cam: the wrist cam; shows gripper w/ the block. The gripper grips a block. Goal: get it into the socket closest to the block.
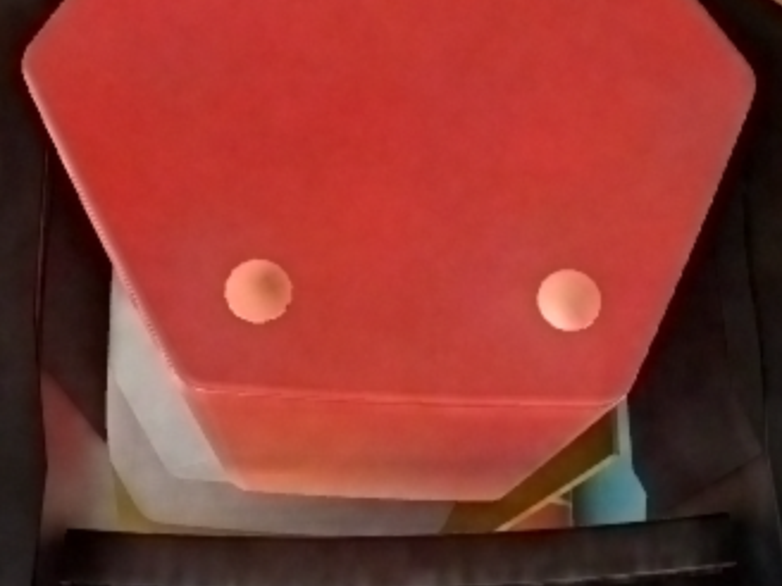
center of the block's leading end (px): x=366, y=286
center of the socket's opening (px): x=281, y=288
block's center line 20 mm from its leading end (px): x=378, y=201
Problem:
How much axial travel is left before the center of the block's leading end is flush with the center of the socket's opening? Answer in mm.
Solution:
Unclear when looking along the axis: probably 6 to 18 mm. A side view would settle it.
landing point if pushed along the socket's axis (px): x=378, y=292
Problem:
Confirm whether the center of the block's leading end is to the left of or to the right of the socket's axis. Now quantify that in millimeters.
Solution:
right, 9 mm
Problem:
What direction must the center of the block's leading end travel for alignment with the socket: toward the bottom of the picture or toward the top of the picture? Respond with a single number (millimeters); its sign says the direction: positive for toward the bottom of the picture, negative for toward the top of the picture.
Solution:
0
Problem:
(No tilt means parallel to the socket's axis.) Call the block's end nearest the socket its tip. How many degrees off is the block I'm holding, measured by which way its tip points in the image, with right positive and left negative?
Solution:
-10°
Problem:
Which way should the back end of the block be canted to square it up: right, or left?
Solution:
It should be canted left.
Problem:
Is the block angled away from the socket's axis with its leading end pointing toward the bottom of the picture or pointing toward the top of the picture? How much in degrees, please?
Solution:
down, 13°
